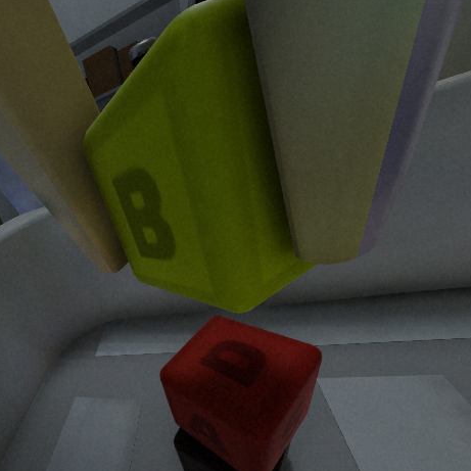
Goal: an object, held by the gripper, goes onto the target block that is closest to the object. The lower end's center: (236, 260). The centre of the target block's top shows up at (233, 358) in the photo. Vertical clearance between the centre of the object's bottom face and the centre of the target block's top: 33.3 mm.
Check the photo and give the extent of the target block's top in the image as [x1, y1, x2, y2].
[157, 311, 322, 434]
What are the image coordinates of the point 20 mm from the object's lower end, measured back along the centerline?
(216, 158)
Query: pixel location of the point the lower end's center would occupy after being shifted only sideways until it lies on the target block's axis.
(228, 259)
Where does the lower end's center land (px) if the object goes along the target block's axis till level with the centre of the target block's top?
(239, 361)
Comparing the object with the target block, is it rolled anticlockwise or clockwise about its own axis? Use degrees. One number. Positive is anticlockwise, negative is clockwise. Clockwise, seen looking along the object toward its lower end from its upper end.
-13
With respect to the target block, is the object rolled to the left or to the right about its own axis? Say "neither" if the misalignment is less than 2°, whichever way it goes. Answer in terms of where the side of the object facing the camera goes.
left
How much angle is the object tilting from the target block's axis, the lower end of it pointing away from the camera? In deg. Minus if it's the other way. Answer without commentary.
-7
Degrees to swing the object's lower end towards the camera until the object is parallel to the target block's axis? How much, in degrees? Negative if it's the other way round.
-7
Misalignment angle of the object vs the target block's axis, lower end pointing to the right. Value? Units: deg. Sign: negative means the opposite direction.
8
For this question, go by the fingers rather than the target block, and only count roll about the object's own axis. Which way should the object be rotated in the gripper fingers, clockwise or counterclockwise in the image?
Counterclockwise
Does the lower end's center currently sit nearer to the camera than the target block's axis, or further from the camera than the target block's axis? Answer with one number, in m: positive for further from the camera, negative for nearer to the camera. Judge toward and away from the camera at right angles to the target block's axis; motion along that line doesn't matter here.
-0.0008
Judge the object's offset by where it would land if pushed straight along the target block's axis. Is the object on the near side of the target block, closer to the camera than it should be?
Yes
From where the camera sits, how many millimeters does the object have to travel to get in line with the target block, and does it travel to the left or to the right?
1.6 mm, to the left
